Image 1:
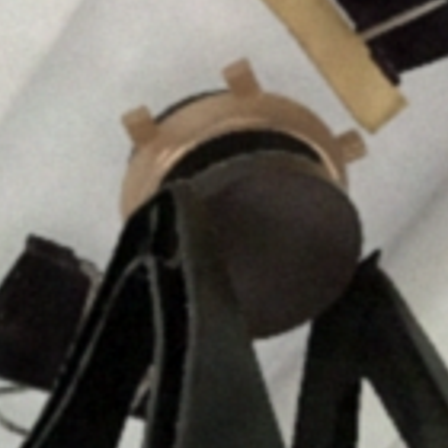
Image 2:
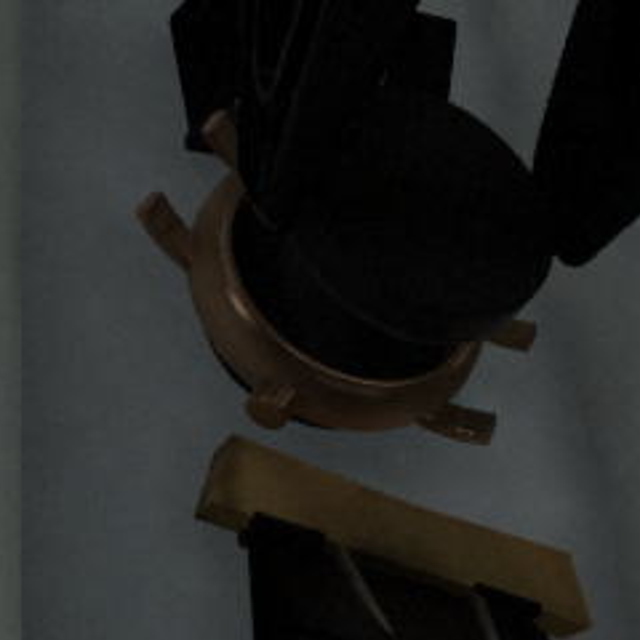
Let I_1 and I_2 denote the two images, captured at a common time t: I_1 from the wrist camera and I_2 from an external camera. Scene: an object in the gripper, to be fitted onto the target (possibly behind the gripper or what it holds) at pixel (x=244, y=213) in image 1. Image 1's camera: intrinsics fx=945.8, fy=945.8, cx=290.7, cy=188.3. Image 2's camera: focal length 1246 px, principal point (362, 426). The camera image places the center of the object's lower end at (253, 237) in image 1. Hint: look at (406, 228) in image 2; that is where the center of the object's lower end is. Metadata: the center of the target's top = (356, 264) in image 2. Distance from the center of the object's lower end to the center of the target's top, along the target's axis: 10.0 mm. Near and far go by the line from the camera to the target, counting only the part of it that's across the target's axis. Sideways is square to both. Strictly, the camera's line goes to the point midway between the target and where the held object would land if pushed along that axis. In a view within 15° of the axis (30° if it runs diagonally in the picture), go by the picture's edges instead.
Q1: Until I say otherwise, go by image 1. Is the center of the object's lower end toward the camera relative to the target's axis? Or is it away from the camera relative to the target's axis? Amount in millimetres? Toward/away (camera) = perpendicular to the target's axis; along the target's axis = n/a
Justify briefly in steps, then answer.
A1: Image 1: leading end at (253, 237), target at (244, 213)
Image 2: leading end at (406, 228), target at (356, 264)
Let g be the gap along the axis, d the offset away from image 1's camera, and s the offset to the right in image 1
s ≈ -0.3 mm
In image 1 it looks 4.3 mm out along the axis: 0.61 g + 0.79 d = 4.3
In image 2 it looks 2.3 mm across the axis (right is positive): -1.0 d + 0.07 s = 2.3
Solving: g = 10.1 mm, d = -2.3 mm
So: Toward, 2.3 mm
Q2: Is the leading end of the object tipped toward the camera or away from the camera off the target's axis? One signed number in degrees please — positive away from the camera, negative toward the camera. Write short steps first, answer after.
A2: If it were straight, the object would be seen about 39° from end-on
It's seen about 40° from end-on
Its tail end leans 40 - 39 = 1° away from the camera, so its leading end points toward the camera
So: -1
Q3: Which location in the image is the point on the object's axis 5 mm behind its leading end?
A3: (261, 255)
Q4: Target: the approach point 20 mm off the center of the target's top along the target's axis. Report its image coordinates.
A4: (276, 282)
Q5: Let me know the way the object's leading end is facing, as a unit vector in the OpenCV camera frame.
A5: [-0.30, -0.54, 0.79]
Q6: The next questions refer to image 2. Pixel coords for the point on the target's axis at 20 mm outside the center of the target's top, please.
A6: (427, 169)
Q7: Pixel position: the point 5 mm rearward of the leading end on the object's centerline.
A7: (424, 204)
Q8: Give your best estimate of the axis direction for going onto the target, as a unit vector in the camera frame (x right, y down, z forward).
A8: [-0.42, 0.46, 0.78]
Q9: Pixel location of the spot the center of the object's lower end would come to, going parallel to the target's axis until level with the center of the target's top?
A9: (372, 273)
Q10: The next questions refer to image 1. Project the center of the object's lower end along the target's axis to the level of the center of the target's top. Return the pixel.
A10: (238, 205)
